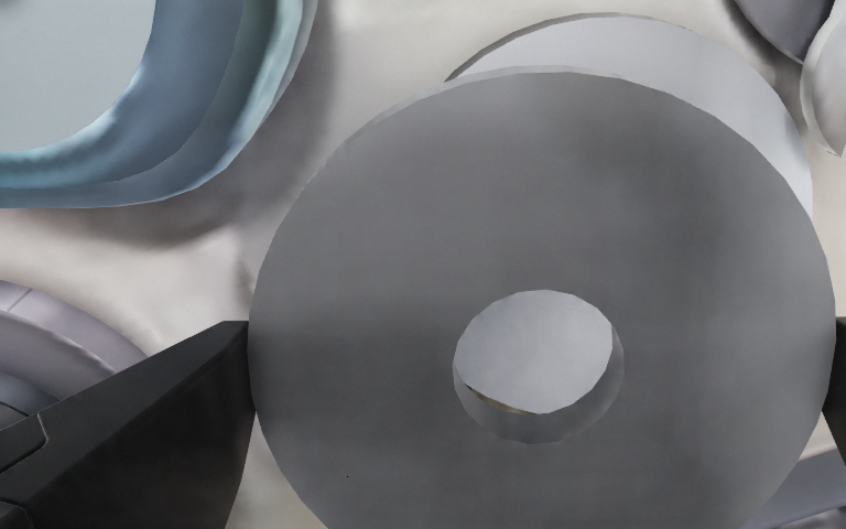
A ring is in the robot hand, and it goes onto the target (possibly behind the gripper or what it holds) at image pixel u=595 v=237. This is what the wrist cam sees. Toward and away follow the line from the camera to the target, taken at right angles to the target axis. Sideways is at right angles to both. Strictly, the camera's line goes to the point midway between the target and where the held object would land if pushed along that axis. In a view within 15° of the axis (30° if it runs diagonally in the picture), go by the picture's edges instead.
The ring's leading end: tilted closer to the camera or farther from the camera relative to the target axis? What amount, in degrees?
2.9° farther
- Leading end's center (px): x=531, y=344
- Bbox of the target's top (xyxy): [381, 15, 813, 418]
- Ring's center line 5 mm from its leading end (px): x=535, y=360
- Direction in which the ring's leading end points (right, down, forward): [0.02, -0.34, 0.94]
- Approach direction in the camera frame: [0.01, -0.38, 0.92]
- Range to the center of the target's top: 14.7 cm
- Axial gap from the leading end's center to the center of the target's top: 35.6 mm
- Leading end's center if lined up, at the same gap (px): x=643, y=330
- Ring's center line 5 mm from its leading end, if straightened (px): x=536, y=362
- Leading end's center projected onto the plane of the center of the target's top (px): x=509, y=248
